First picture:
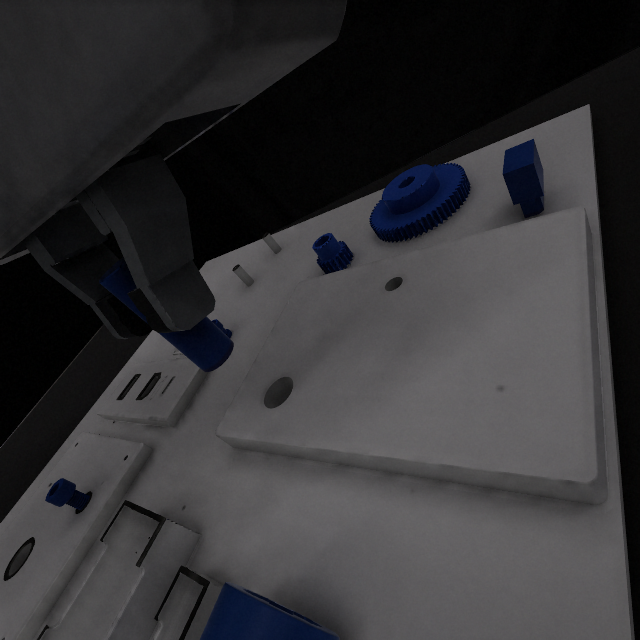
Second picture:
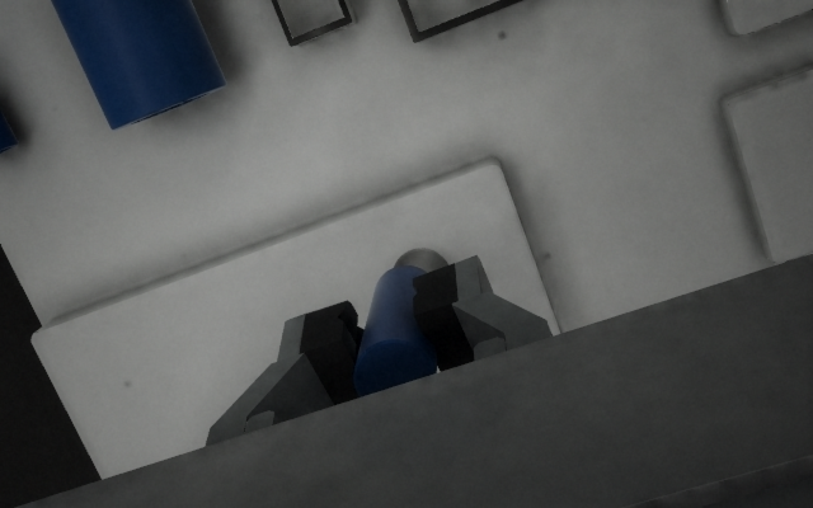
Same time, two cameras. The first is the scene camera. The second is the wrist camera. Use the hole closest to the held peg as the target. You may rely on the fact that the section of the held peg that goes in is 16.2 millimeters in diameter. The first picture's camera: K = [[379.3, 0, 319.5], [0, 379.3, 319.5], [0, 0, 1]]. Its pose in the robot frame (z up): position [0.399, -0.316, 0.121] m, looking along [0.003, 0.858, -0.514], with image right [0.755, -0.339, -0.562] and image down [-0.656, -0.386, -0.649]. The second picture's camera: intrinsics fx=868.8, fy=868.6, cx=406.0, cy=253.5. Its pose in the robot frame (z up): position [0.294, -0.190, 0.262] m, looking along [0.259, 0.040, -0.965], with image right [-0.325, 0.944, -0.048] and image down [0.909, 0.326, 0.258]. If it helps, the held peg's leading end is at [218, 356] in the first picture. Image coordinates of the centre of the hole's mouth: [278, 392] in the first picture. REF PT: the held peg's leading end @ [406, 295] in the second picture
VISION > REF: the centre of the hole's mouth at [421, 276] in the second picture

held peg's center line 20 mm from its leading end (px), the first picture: [182, 323]
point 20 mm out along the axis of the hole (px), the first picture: [249, 366]
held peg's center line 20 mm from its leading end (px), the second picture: [402, 324]
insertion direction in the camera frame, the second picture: [0.05, -0.26, 0.96]
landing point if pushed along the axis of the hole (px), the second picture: [412, 258]
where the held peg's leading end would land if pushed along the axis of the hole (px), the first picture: [273, 403]

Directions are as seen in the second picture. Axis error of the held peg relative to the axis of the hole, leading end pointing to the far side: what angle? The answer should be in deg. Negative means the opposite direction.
-1

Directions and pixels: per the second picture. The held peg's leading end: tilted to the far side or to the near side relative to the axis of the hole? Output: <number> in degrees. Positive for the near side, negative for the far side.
1

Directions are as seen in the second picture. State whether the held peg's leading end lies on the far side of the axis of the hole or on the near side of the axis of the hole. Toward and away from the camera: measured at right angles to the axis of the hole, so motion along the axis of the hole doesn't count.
near side
